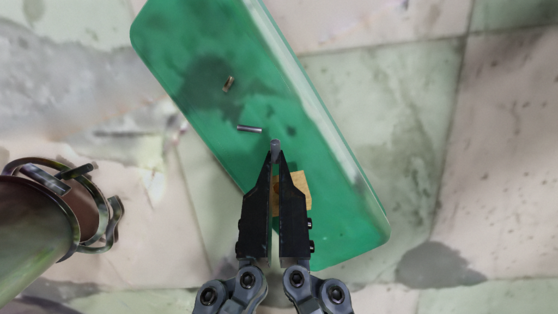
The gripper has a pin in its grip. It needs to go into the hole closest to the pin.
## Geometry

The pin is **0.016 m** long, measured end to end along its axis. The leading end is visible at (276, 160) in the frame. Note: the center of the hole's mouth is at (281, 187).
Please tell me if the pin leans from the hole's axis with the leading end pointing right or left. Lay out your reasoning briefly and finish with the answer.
Leading end at (276, 160)
10 mm back along its center line: (275, 149)
If it were straight, that would be at (274, 150)
The difference has a component of 1.6 px right
At about 1.78 px/mm, that's 1.6 / 1.78 = 0.9 mm
Its back end leans asin(0.9 / 10) = 5° that way, so its leading end points left
Answer: left

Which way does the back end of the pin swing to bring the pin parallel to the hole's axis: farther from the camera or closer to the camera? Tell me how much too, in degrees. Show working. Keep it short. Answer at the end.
If it were straight, the pin would be seen about 37° from end-on
It's seen about 42° from end-on
Its back end leans 42 - 37 = 5° farther from the camera, so its leading end points closer to the camera
Answer: closer, 5°

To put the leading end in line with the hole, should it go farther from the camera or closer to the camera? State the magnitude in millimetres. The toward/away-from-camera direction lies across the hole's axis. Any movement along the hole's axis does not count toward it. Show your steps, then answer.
Leading end at (276, 160), hole at (281, 187)
Gap along the axis ≈ 28.8 mm
Pushed straight in, it lands at (280, 184)
Its miss has a component of 3.3 px farther from the camera
Scale that way ≈ 1.25 px/mm
Offset = 3.3 / 1.25 = 2.6 mm
Answer: closer, 2.6 mm
